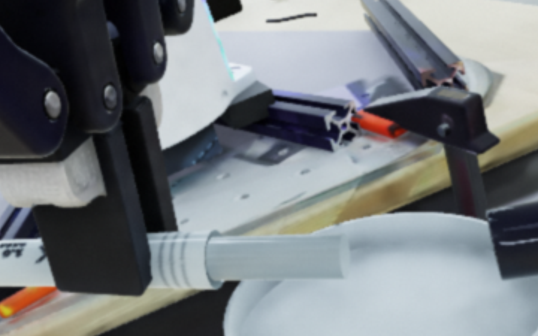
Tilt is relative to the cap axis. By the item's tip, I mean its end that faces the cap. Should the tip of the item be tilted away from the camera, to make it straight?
Yes

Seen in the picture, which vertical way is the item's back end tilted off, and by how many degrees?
Up, 8°

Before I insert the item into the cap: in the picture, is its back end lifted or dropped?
Lifted

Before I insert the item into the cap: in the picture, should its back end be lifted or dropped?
Dropped

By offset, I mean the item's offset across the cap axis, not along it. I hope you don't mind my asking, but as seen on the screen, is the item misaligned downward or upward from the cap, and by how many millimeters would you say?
Upward, 2.2 mm

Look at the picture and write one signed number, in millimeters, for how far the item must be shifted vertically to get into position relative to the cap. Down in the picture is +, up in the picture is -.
+2.2 mm
